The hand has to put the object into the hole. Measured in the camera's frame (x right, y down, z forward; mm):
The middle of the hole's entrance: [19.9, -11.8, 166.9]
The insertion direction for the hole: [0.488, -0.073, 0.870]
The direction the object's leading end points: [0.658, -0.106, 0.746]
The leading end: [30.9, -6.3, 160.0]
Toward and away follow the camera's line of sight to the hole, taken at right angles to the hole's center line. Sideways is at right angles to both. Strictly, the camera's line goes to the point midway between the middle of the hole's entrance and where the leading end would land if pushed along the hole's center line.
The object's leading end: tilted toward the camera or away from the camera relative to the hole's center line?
toward
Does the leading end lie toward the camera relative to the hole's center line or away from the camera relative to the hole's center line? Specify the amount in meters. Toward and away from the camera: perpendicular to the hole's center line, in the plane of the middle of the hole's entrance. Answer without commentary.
toward, 0.013 m
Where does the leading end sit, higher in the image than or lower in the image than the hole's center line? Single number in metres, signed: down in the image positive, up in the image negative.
0.006
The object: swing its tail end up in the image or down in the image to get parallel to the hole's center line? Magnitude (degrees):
up, 1.6°
